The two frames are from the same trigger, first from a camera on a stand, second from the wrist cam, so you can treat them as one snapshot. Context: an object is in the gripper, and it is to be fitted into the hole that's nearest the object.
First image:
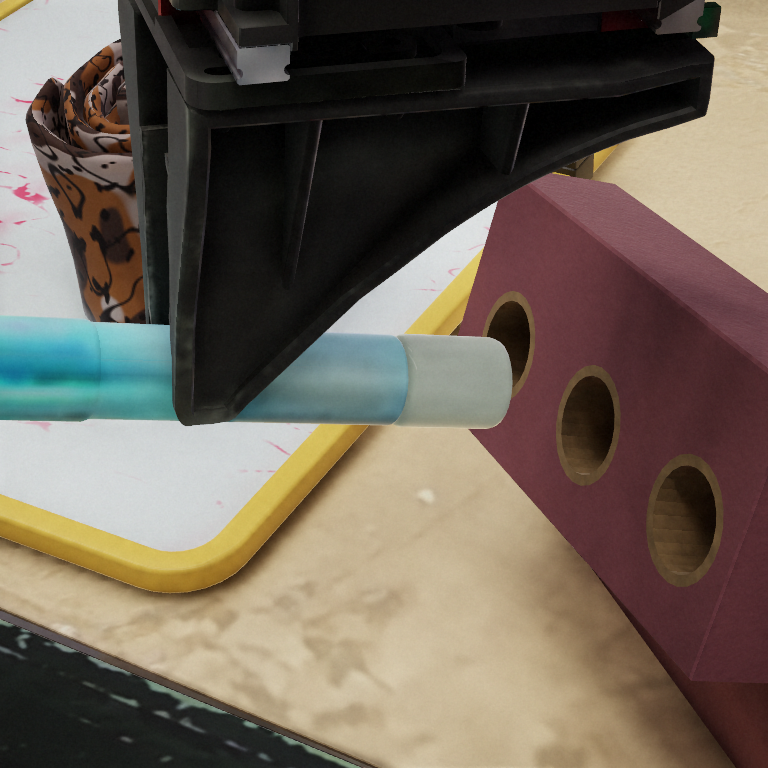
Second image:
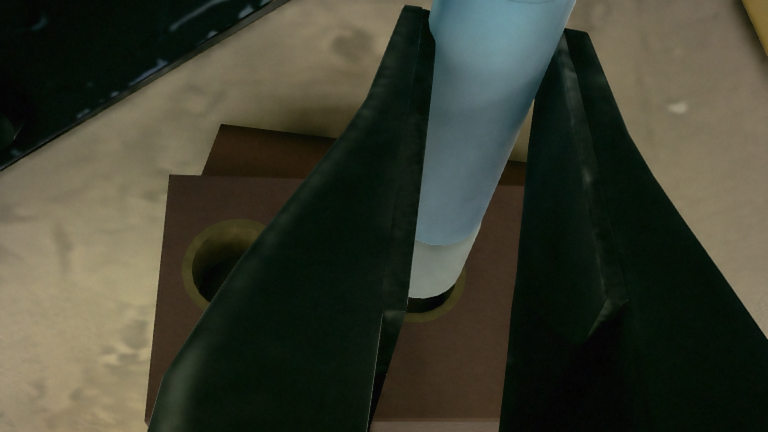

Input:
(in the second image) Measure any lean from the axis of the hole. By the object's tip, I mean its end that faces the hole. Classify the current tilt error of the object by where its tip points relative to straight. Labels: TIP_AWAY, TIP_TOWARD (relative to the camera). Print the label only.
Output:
TIP_TOWARD
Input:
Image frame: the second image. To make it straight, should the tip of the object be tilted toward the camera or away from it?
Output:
The tip should be tilted 4.5° away from the camera.
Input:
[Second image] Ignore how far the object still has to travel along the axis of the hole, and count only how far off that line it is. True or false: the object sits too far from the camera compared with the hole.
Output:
False
